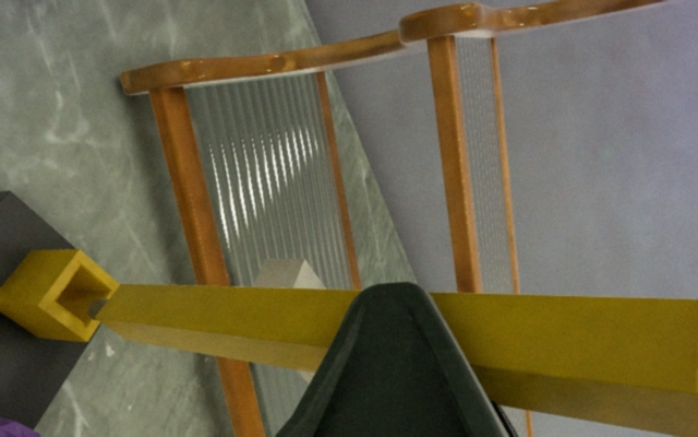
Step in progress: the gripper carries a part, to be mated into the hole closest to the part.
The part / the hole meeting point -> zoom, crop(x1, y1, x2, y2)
crop(0, 210, 190, 400)
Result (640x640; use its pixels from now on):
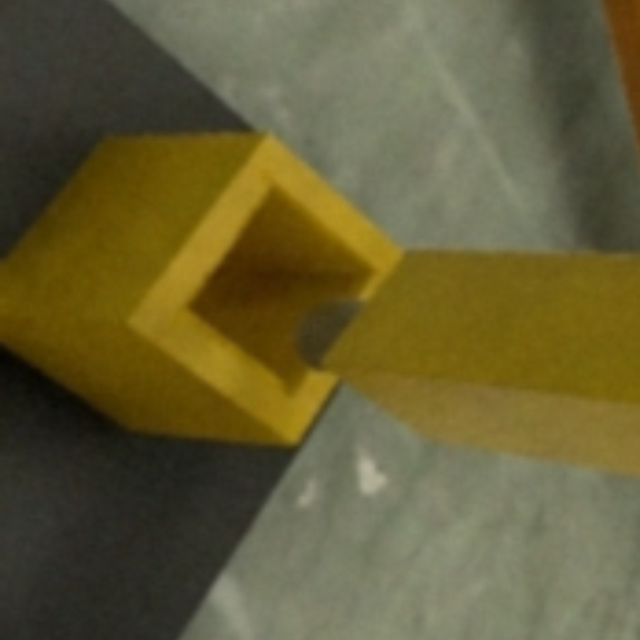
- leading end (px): [320, 333]
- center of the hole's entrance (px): [282, 290]
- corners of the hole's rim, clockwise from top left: [274, 186], [371, 270], [291, 392], [183, 311]
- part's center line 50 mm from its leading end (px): [563, 358]
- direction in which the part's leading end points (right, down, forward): [-0.76, 0.07, 0.65]
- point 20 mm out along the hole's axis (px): [404, 294]
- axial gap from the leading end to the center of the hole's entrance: 12 mm
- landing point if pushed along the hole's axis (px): [249, 330]

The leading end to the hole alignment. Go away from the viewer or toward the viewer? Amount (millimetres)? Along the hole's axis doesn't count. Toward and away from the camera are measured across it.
away, 4 mm

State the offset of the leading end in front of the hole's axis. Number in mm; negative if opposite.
4

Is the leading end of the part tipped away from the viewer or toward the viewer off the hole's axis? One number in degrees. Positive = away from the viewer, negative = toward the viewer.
14.0

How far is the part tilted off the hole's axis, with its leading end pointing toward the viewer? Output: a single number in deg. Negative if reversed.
-14.0

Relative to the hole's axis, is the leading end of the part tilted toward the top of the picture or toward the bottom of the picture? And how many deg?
up, 1.0°
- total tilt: 14.0°
